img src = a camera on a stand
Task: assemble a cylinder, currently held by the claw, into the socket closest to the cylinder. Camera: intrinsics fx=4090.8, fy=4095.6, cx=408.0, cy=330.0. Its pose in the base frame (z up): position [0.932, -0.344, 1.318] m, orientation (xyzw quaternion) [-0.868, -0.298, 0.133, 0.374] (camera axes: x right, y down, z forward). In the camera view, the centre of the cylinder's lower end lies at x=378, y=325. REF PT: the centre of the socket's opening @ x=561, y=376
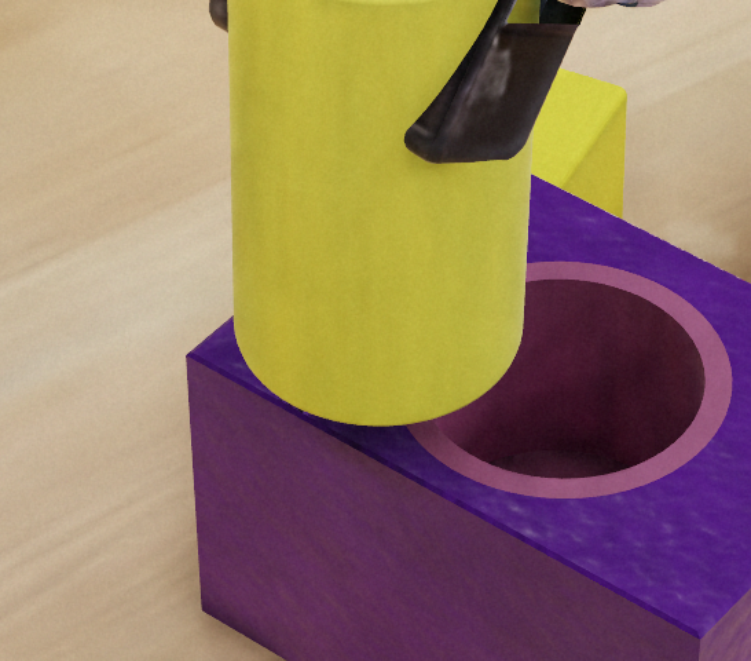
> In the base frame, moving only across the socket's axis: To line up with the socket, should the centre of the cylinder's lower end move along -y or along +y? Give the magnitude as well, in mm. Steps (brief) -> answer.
Move right ≈ 25.7 mm, along [0.79, 0.61, 0.00]
Move to the far side ≈ 11.9 mm, along [-0.61, 0.79, 0.00]
y: 25.7 × 0.61 + 11.9 × 0.79 = 25.1 mm
Answer: +y, 25.1 mm
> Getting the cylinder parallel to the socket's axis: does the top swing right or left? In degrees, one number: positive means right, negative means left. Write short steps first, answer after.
Bottom at x=378, y=325
50 mm back along its center line: x=382, y=50
If it were straight, that would be at x=373, y=41
The difference has a component of 9.3 px right
At about 7.77 px/mm, that's 9.3 / 7.77 = 1.2 mm
Its top leans asin(1.2 / 50) = 1° that way, so its bottom points left
Answer: -1
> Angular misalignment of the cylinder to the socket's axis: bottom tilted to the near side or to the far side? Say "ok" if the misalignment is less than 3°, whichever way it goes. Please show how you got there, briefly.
If it were straight, the cylinder would be seen about 47° from end-on
It's seen about 45° from end-on
Its top leans 47 - 45 = 2° to the near side, so its bottom points to the far side
Answer: ok
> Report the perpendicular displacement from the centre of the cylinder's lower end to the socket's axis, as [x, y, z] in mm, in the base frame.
[13.2, 25.1, 0.0]
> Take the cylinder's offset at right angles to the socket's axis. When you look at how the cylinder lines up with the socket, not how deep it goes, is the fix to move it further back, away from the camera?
Yes
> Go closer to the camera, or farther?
Farther.
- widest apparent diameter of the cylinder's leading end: 288 px
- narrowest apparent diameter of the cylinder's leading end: 204 px
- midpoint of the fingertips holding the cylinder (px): x=356, y=97
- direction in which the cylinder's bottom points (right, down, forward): [-0.02, 0.70, 0.71]
